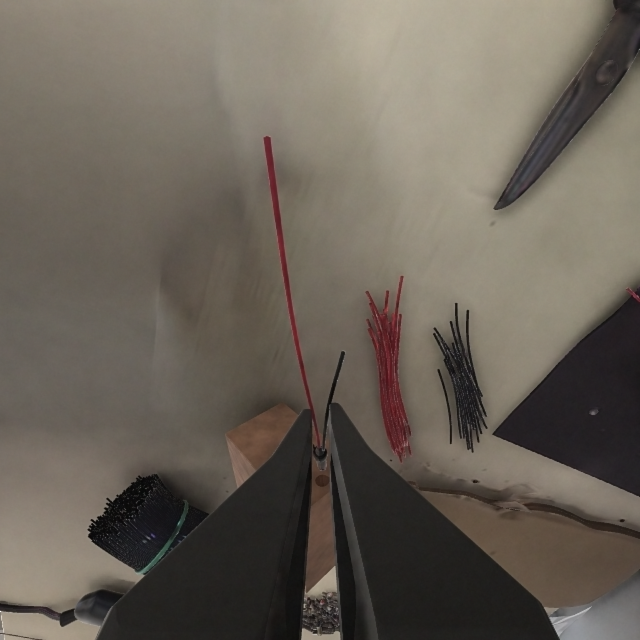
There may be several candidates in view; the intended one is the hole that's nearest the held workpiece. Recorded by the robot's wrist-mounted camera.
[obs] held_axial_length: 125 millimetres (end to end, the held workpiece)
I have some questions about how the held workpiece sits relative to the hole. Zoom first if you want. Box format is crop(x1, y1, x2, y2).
crop(250, 390, 400, 540)
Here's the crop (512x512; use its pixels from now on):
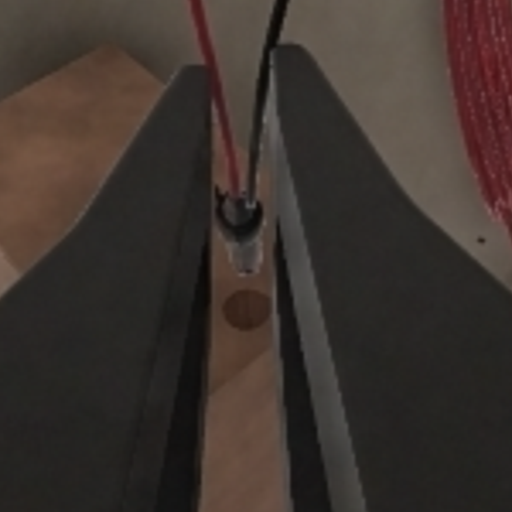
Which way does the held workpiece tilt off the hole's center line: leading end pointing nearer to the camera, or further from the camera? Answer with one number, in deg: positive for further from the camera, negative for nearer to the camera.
19
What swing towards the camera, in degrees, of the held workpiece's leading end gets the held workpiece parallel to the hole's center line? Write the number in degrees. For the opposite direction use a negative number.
19
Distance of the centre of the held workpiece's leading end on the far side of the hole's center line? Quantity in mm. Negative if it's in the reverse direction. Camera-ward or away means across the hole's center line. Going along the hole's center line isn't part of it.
-9.0
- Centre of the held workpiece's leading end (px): [246, 263]
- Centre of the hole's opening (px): [249, 308]
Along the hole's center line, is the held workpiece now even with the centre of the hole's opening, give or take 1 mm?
No
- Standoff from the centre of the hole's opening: 18.7 mm
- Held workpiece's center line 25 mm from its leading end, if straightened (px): [234, 102]
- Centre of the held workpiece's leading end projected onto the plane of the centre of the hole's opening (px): [254, 368]
